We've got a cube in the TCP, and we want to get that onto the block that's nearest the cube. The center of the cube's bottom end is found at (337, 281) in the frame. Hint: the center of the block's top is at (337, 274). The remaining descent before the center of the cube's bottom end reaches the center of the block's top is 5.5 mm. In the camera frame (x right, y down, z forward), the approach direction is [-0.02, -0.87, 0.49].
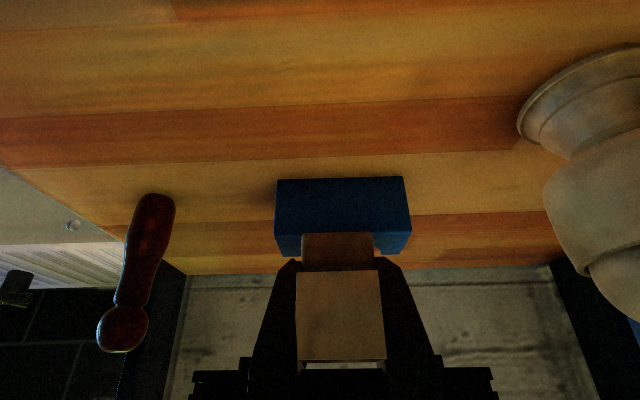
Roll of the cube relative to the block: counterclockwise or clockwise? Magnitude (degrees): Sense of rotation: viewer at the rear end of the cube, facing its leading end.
counterclockwise, 1°
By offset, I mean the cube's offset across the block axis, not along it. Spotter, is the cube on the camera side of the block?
Yes
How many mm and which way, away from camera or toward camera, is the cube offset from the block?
10 mm toward the camera.
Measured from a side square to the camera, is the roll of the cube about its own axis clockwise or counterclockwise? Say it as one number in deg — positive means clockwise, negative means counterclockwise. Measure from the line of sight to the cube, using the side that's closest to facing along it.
0
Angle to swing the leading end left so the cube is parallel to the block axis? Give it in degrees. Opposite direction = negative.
0
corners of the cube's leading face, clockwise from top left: (296, 272), (377, 269), (371, 288), (305, 290)
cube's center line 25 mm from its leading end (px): (340, 350)
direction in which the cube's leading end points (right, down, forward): [-0.01, -0.87, 0.49]
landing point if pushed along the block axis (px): (336, 268)
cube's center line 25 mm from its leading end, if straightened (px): (340, 350)
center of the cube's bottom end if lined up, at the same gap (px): (338, 287)
